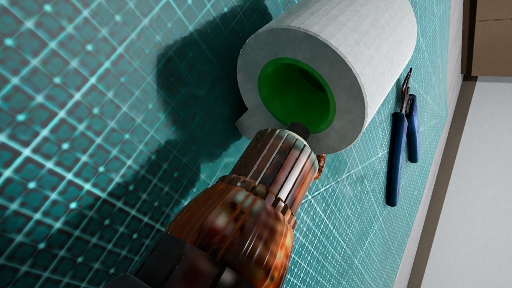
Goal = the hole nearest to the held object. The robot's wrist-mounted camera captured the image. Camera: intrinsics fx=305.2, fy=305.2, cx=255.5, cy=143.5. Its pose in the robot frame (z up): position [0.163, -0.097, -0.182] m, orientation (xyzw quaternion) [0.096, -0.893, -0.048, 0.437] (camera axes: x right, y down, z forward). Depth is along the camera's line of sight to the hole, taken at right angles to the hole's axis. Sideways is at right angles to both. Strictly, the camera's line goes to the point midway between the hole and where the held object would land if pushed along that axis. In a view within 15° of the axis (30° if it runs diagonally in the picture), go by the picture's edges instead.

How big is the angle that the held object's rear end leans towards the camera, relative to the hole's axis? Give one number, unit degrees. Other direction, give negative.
-5
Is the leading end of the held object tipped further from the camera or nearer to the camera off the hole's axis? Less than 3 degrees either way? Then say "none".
Nearer
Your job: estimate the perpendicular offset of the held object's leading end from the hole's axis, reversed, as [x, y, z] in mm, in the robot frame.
[6.7, -6.5, -0.2]
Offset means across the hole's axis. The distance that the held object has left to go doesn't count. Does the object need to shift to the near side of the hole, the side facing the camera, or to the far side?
near
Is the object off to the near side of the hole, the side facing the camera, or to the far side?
far
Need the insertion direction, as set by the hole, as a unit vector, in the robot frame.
[-0.70, -0.72, 0.00]
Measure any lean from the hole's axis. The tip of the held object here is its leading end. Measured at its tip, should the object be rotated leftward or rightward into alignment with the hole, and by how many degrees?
Rightward, 8°
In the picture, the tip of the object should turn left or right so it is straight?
right
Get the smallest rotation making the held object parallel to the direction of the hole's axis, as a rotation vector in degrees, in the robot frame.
[-2, 1, -9]
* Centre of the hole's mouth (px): (294, 98)
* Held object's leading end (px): (299, 129)
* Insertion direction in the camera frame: [0.57, -0.61, 0.55]
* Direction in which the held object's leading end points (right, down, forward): [0.49, -0.73, 0.48]
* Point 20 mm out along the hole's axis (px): (251, 144)
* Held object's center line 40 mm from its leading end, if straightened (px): (207, 239)
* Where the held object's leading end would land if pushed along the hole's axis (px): (301, 127)
